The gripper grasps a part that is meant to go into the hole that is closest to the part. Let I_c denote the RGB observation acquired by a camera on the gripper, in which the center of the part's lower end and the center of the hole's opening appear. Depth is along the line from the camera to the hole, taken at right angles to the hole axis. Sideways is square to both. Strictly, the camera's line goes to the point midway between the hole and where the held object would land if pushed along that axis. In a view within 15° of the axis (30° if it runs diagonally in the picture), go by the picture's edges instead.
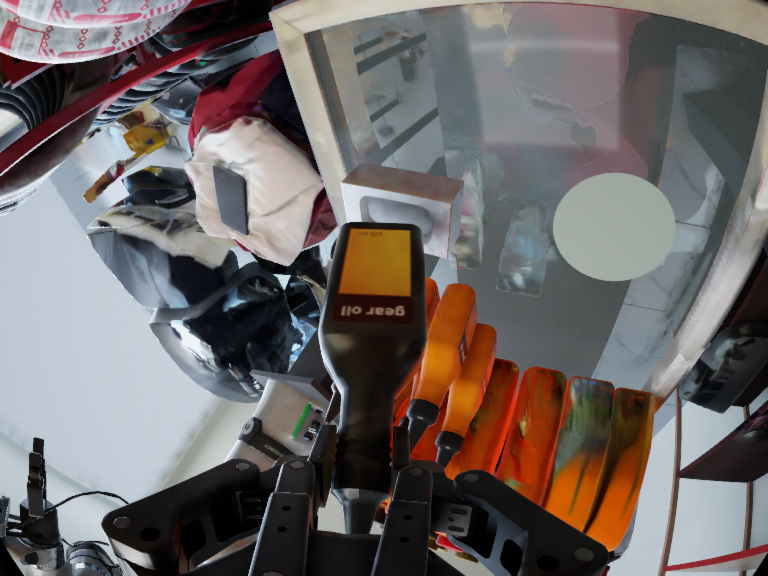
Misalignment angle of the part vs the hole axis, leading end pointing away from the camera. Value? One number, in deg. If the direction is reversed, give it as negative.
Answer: +13
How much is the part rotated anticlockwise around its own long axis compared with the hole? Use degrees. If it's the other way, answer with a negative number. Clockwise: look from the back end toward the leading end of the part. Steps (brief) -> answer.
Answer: Across its leading end, its midline runs from [342, 238] to [419, 241]
Matched to the hole, that would run from [342, 240] to [420, 239]
So it's rolled about 4° clockwise
Answer: -4
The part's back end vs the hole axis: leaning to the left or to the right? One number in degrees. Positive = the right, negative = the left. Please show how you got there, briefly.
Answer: Leading end at [381, 240]
50 mm back along its center line: [376, 290]
If it were straight, that would be at [347, 288]
The difference has a component of 25.0 px to the right
At about 1.61 px/mm, that's 25.0 / 1.61 = 15.5 mm
Its back end leans asin(15.5 / 50) = 18° that way, so its leading end points to the left
Answer: +18
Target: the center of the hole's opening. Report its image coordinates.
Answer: [394, 220]
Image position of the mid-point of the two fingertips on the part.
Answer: [364, 444]
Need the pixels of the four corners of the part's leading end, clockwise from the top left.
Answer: [341, 220], [421, 223], [418, 258], [344, 256]
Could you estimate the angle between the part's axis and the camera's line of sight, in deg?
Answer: 38
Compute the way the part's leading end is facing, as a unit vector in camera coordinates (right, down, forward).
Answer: [0.05, -0.72, 0.70]
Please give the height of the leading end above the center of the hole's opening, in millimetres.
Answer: 24.6
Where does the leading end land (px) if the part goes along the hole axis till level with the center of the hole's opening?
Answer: [394, 220]
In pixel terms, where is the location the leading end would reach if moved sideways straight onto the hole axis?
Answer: [381, 239]
